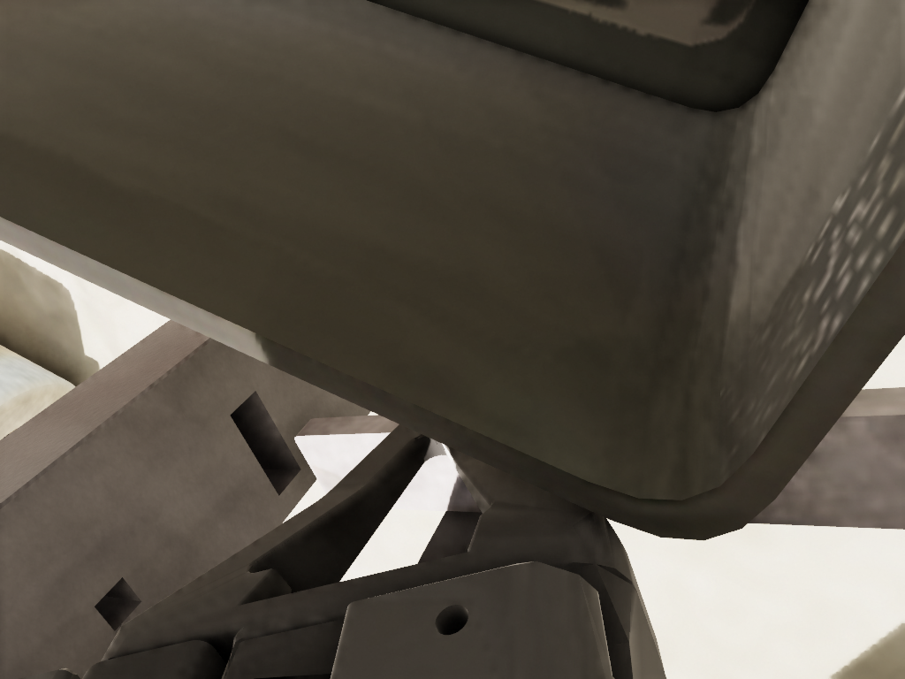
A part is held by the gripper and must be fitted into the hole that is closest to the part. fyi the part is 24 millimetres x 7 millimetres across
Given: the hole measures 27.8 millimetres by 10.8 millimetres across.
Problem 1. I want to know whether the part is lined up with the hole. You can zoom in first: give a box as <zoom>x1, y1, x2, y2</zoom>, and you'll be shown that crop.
<zoom>160, 300, 510, 650</zoom>
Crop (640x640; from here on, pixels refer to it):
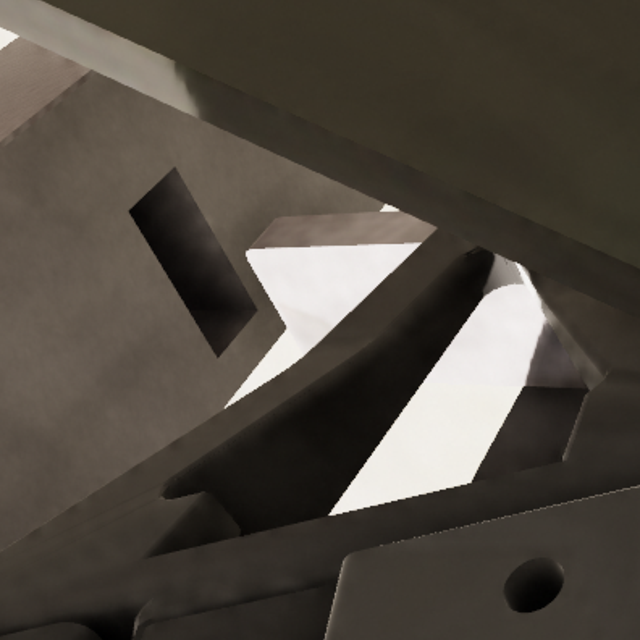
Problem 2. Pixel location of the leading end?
(294, 299)
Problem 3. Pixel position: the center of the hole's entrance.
(196, 263)
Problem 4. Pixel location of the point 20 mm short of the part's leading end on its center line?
(404, 298)
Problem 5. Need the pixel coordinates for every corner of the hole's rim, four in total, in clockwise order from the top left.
(128, 211), (175, 166), (258, 310), (217, 358)
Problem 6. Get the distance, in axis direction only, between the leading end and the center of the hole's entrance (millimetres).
17.2
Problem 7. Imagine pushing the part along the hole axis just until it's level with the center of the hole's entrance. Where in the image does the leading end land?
(207, 300)
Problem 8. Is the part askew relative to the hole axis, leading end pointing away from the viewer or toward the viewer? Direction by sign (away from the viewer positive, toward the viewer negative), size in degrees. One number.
1
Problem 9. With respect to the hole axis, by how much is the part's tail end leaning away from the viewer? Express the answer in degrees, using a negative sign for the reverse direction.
-1
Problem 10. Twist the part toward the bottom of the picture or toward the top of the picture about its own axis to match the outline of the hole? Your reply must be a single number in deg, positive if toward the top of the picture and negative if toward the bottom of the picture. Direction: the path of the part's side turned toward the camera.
1
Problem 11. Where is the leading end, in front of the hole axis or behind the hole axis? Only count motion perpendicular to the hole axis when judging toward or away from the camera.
Behind
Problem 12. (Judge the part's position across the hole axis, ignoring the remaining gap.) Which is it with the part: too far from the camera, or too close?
Too far from the camera, 2.4 mm.
